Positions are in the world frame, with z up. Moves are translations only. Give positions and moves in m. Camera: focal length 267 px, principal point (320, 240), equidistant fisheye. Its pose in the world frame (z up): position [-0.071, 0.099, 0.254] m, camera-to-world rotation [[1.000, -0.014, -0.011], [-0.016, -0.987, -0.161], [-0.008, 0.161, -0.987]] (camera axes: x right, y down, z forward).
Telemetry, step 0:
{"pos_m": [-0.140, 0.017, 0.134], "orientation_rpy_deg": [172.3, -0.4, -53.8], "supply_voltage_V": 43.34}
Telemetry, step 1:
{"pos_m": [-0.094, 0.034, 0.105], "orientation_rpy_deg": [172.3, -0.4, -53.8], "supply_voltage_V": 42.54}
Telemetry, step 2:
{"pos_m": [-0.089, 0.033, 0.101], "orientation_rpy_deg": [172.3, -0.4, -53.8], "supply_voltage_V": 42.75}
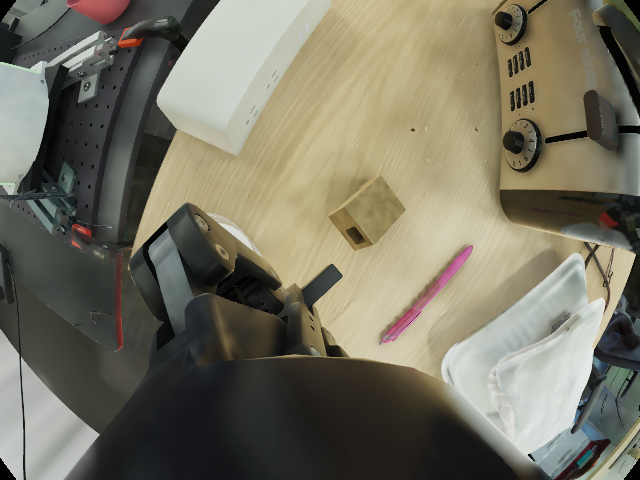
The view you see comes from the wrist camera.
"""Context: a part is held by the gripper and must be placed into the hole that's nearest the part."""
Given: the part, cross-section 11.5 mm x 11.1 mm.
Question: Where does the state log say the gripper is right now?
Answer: [-0.089, 0.033, 0.101]
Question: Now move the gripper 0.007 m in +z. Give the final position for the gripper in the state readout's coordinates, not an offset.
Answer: [-0.089, 0.033, 0.108]
